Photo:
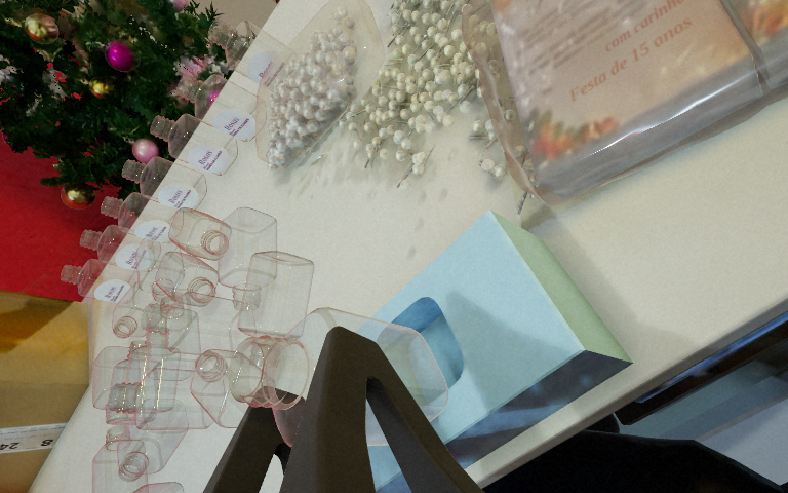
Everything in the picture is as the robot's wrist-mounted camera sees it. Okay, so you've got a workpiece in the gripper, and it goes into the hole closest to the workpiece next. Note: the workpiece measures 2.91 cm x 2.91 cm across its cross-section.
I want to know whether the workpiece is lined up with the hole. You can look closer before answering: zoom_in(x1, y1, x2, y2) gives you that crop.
zoom_in(170, 133, 530, 493)
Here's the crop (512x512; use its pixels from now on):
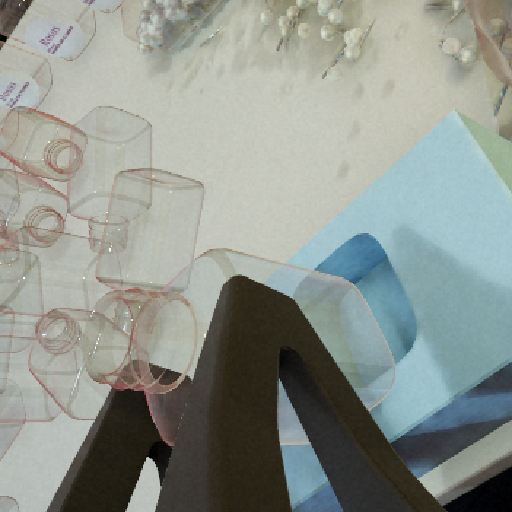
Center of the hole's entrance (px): [348, 315]
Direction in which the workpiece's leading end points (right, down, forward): [0.63, 0.28, 0.73]
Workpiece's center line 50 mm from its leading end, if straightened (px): [142, 343]
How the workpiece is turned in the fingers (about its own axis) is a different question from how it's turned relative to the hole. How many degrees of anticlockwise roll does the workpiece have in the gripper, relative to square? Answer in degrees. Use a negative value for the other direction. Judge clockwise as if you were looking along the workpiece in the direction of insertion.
3
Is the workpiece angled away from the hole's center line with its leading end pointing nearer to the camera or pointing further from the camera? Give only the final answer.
Further
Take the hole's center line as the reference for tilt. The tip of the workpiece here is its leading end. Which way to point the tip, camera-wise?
Toward the camera.
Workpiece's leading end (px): [335, 359]
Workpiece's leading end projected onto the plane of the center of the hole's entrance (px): [339, 359]
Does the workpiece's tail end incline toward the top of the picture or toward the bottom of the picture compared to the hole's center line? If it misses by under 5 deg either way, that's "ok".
ok
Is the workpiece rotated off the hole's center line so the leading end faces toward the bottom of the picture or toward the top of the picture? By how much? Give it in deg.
Down, 1 deg
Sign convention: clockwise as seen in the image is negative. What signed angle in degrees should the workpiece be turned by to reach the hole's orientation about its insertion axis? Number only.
-2
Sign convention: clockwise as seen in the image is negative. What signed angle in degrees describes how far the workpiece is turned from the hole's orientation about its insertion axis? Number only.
2
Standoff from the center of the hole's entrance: 1 mm
